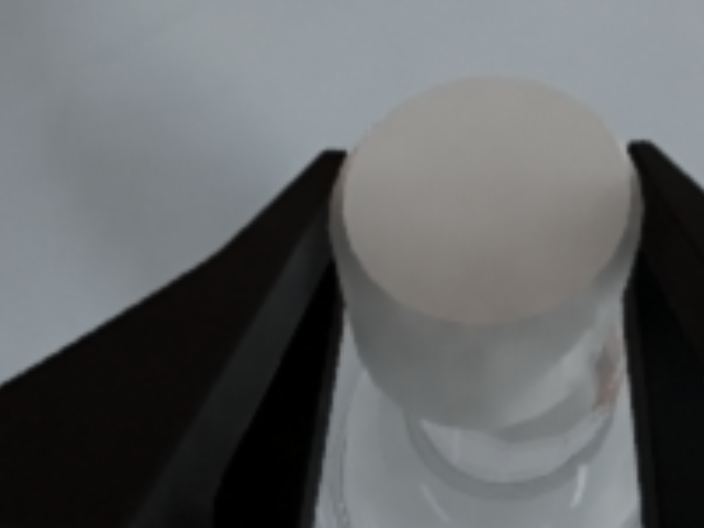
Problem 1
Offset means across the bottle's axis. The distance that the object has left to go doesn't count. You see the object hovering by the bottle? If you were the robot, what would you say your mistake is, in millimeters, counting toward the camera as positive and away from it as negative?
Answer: -3 mm

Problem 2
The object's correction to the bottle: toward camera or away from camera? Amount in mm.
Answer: Toward camera, 3 mm.

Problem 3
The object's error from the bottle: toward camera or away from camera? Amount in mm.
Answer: Away from camera, 3 mm.

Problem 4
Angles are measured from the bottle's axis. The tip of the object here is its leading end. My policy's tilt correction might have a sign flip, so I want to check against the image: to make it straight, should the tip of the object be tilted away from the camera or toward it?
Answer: The tip should be tilted away from the camera.

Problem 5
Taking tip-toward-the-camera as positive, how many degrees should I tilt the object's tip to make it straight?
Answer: -5 degrees

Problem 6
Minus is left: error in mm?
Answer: -6 mm

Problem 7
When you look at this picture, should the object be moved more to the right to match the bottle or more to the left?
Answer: right
